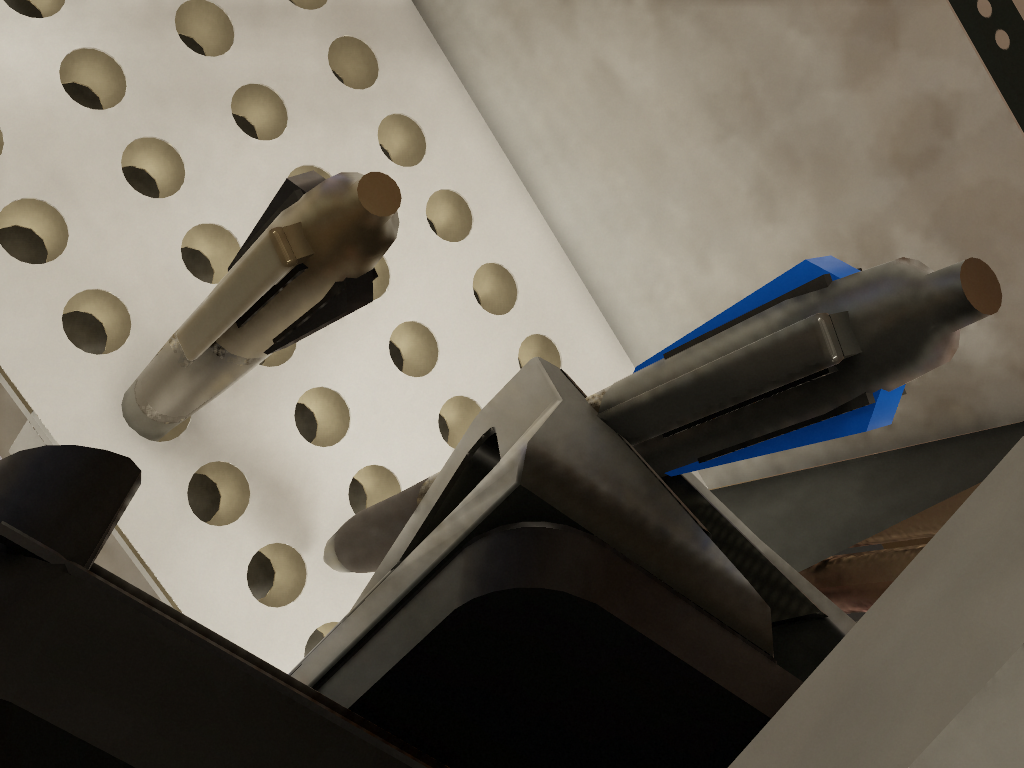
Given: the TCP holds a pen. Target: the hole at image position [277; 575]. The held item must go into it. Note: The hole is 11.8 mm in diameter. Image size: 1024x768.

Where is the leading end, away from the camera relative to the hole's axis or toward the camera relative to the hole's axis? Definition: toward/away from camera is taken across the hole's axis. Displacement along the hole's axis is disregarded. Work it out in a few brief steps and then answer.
Leading end at [329, 558], hole at [277, 575]
Gap along the axis ≈ 8.8 mm
Pushed straight in, it lands at [310, 559]
Its miss has a component of 33.3 px away from the camera
Scale that way ≈ 5.01 px/mm
Offset = 33.3 / 5.01 = 6.6 mm
So: Away
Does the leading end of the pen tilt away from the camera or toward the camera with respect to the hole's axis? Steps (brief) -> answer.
Leading end at [329, 558]
50 mm back along its center line: [450, 507]
If it were straight, that would be at [468, 548]
The difference has a component of 14.2 px toward the camera
At about 5.88 px/mm, that's 14.2 / 5.88 = 2.4 mm
Its rear end leans asin(2.4 / 50) = 3° that way, so its leading end points away from the camera
So: Away
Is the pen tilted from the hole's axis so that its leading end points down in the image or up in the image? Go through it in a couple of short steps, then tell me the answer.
Leading end at [329, 558]
50 mm back along its center line: [450, 507]
If it were straight, that would be at [468, 548]
The difference has a component of 41.9 px up in the image
At about 6.86 px/mm, that's 41.9 / 6.86 = 6.1 mm
Its rear end leans asin(6.1 / 50) = 7° that way, so its leading end points down in the image
So: Down
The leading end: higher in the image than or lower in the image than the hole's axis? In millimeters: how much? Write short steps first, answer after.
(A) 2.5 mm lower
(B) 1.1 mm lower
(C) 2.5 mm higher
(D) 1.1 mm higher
Leading end at [329, 558], hole at [277, 575]
Gap along the axis ≈ 8.8 mm
Pushed straight in, it lands at [310, 559]
Its miss has a component of 13.4 px up in the image
Scale that way ≈ 5.37 px/mm
Offset = 13.4 / 5.37 = 2.5 mm
So: C
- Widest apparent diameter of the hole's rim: 65 px
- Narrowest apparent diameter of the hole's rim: 60 px
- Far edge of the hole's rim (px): [307, 573]
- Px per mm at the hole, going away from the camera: 5.1
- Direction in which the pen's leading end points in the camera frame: [-0.49, 0.28, 0.83]
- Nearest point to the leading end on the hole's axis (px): [295, 574]
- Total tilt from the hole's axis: 8°
